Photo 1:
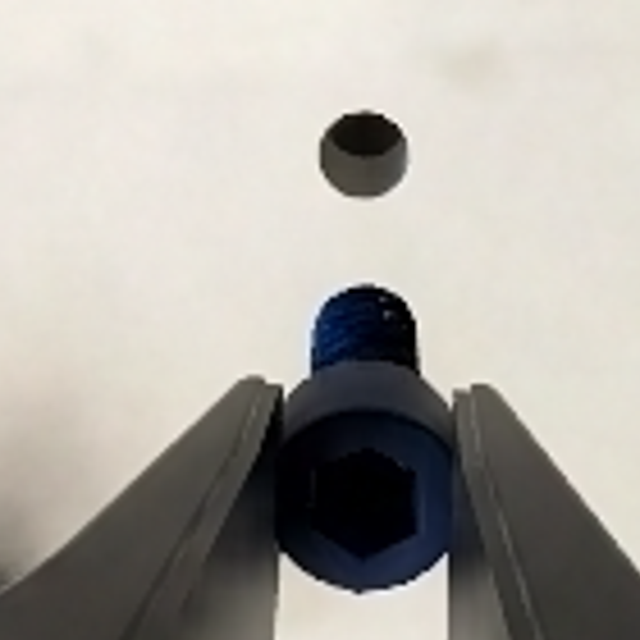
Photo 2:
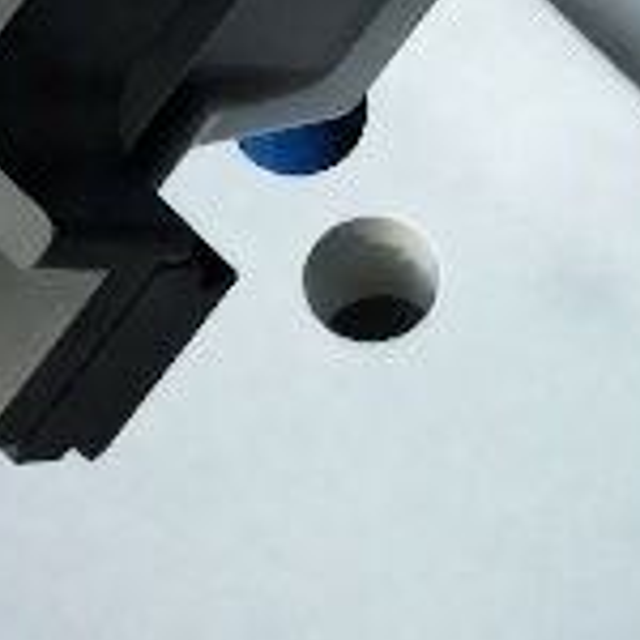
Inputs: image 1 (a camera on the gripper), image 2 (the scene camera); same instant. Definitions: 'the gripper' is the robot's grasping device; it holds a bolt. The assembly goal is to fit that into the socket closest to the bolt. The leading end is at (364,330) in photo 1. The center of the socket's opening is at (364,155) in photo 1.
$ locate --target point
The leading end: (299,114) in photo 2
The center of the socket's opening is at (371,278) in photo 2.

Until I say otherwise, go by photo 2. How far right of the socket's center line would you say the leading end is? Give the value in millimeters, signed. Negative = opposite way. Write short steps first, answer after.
Leading end at (299,114), socket at (371,278)
Gap along the axis ≈ 33.9 mm
Pushed straight in, it lands at (329,326)
Its miss has a component of 48.3 px left
Scale that way ≈ 14.98 px/mm
Offset = 48.3 / 14.98 = 3.2 mm
So: -3.2

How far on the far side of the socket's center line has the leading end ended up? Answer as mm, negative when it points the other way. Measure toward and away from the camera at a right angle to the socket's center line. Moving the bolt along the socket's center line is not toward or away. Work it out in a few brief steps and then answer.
Photo 2: leading end at (299,114), socket at (371,278)
Photo 1: leading end at (364,330), socket at (364,155)
Let g be the gap along the axis, d the offset away from photo 2's camera, and s the offset to the right in photo 2
s ≈ -3.2 mm
In photo 2 it looks 10.3 mm out along the axis: 0.39 g + 0.92 d + 0.01 s = 10.3
In photo 1 it looks 14.1 mm out along the axis: 0.29 g - 0.56 d - 0.78 s = 14.1
Solving: g = 33.9 mm, d = -3.2 mm
So: -3.2

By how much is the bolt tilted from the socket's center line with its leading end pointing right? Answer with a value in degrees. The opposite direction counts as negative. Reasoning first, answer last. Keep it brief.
Leading end at (299,114)
10 mm back along its center line: (291,42)
If it were straight, that would be at (288,42)
The difference has a component of 2.6 px right
At about 17.24 px/mm, that's 2.6 / 17.24 = 0.2 mm
Its rear end leans asin(0.2 / 10) = 1° that way, so its leading end points left
So: -1
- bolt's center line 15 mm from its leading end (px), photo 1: (364,412)
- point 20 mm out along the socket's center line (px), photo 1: (361,221)
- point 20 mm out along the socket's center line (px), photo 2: (357,155)
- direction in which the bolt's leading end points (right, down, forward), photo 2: [0.02, 0.40, 0.92]
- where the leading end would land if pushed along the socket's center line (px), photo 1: (368,197)

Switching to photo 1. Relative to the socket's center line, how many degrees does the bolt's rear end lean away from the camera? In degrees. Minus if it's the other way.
-1

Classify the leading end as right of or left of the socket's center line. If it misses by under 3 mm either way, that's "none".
none

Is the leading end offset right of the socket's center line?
yes
